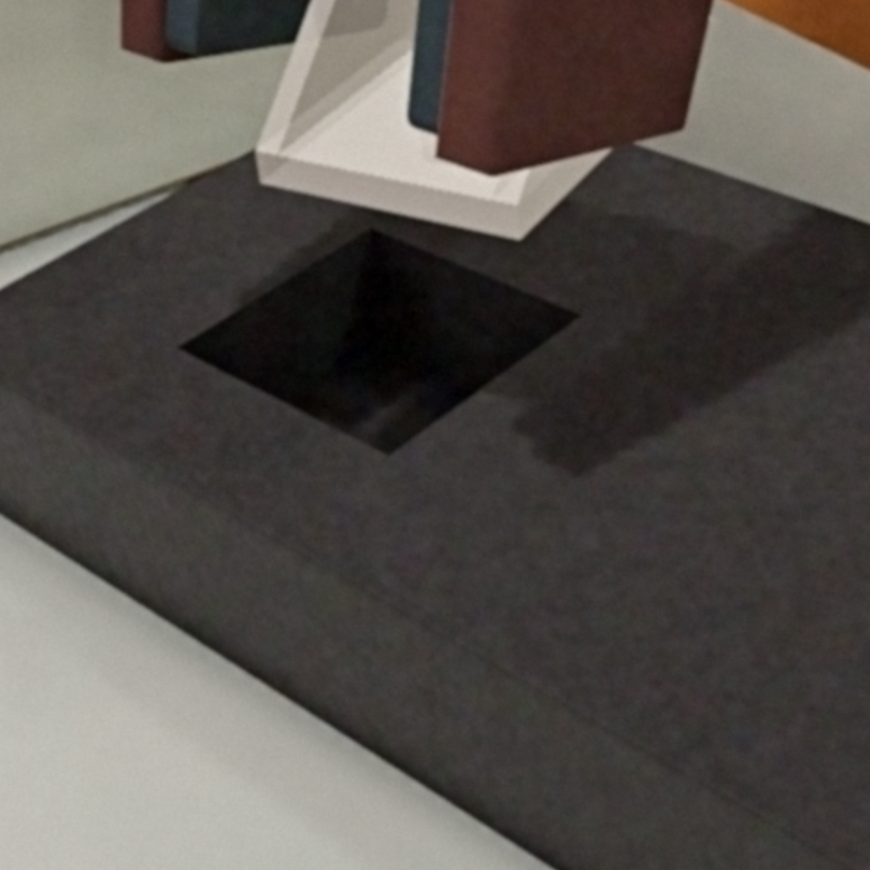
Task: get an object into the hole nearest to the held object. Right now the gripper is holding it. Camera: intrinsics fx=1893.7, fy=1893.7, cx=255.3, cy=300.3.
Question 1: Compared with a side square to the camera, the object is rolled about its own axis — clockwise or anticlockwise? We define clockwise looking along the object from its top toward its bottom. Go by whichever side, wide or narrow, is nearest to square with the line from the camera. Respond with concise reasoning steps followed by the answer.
Across its bottom, its midline runs from (344, 115) to (596, 163)
Square to the camera, that would run from (320, 153) to (612, 124)
So it's rolled about 33° clockwise
=> Clockwise

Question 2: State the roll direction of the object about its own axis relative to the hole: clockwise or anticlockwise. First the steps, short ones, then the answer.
Across its bottom, its midline runs from (344, 115) to (596, 163)
Matched to the hole, that would run from (357, 106) to (584, 174)
So it's rolled about 9° anticlockwise
=> Anticlockwise

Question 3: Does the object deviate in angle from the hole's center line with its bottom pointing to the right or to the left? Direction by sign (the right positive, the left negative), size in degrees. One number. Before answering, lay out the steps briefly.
Bottom at (465, 138)
10 mm back along its center line: (453, 11)
If it were straight, that would be at (463, 11)
The difference has a component of 9.5 px to the left
At about 14.49 px/mm, that's 9.5 / 14.49 = 0.7 mm
Its top leans asin(0.7 / 10) = 4° that way, so its bottom points to the right
=> +4

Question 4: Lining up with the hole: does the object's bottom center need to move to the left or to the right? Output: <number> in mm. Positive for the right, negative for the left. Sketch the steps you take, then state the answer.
Bottom at (465, 138), hole at (379, 331)
Gap along the axis ≈ 16.6 mm
Pushed straight in, it lands at (468, 329)
Its miss has a component of 89.1 px to the right
Scale that way ≈ 13.01 px/mm
Offset = 89.1 / 13.01 = 6.8 mm
=> -6.8
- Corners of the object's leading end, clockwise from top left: (260, 182), (420, 55), (665, 95), (519, 239)
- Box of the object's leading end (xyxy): [260, 55, 665, 239]
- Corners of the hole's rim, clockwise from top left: (176, 347), (371, 228), (582, 315), (388, 455)
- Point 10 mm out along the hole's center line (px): (373, 220)
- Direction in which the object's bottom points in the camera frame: [0.14, 0.84, 0.52]
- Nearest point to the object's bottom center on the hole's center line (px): (370, 142)
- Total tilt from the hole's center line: 4 degrees
